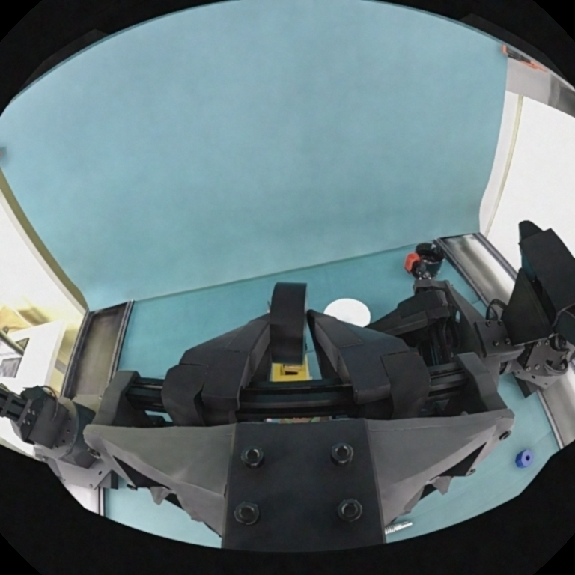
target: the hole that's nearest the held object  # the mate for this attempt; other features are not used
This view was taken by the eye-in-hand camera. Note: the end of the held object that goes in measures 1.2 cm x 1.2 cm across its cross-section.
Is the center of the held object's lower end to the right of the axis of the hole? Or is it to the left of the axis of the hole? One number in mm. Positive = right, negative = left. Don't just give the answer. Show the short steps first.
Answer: Bottom at (293, 365), hole at (289, 367)
Gap along the axis ≈ 5.3 mm
Pushed straight in, it lands at (294, 368)
Its miss has a component of 4.4 px right
Scale that way ≈ 1.29 px/mm
Offset = 4.4 / 1.29 = 3.4 mm
Final answer: 3.4
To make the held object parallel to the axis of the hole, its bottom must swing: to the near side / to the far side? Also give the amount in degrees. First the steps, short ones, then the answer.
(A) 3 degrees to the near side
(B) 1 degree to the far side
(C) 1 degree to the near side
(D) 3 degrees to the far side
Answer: Bottom at (293, 365)
50 mm back along its center line: (290, 324)
If it were straight, that would be at (284, 329)
The difference has a component of 4.0 px to the far side
At about 1.36 px/mm, that's 4.0 / 1.36 = 2.9 mm
Its back end leans asin(2.9 / 50) = 3° that way, so its bottom points to the near side
Final answer: D
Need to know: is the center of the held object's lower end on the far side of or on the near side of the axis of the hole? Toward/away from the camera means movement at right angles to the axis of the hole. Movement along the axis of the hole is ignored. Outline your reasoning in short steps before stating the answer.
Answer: Bottom at (293, 365), hole at (289, 367)
Gap along the axis ≈ 5.3 mm
Pushed straight in, it lands at (294, 368)
Its miss has a component of 2.7 px to the near side
Scale that way ≈ 1.14 px/mm
Offset = 2.7 / 1.14 = 2.4 mm
Final answer: Near side
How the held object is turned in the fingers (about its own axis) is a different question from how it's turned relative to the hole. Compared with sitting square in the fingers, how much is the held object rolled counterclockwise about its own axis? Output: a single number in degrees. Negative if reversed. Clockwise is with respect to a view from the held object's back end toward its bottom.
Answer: -7
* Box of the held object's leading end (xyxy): [285, 359, 301, 372]
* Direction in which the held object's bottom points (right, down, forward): [0.05, 0.74, 0.67]
